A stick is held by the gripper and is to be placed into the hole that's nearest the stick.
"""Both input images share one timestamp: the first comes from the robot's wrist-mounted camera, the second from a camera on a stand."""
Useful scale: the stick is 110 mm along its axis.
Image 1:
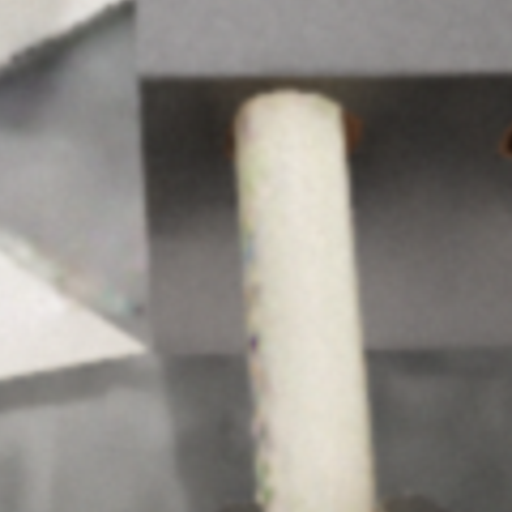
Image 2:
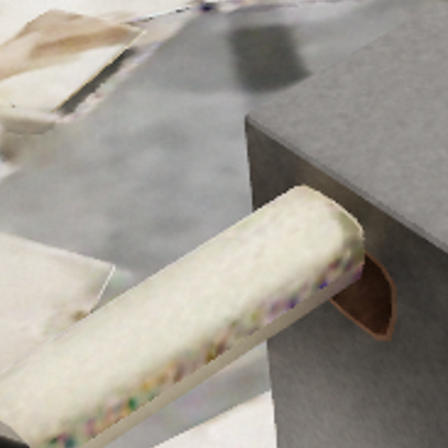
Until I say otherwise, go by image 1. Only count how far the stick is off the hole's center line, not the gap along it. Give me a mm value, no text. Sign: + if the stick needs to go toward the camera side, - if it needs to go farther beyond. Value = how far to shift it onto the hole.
-7
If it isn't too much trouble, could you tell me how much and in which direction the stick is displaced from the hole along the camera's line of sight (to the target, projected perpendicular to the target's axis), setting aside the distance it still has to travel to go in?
7 mm toward the camera
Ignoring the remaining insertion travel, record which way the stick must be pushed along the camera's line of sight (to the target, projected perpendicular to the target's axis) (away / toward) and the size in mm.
Away, 7 mm
